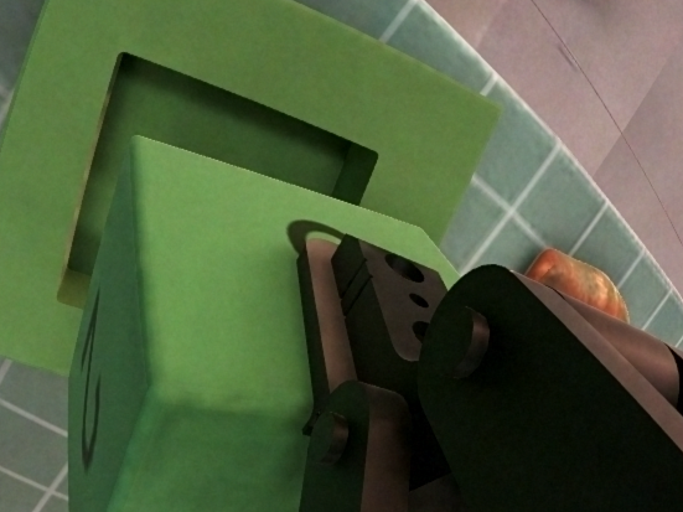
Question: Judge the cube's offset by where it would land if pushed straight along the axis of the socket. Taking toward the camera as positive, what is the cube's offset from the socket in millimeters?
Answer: -10 mm

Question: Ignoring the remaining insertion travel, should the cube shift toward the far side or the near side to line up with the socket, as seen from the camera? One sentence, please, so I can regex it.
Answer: It should shift toward the near side.

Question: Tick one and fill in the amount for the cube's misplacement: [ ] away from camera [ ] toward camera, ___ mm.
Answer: Away from camera, 10 mm

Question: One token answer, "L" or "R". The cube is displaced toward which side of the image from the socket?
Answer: R

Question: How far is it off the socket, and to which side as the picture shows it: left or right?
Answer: 1 mm to the right

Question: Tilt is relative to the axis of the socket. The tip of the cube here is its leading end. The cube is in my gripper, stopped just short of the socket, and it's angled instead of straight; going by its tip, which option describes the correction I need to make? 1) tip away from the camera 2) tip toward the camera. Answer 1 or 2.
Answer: 1

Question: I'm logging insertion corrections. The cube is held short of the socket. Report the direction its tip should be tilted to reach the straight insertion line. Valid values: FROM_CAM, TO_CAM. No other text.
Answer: FROM_CAM
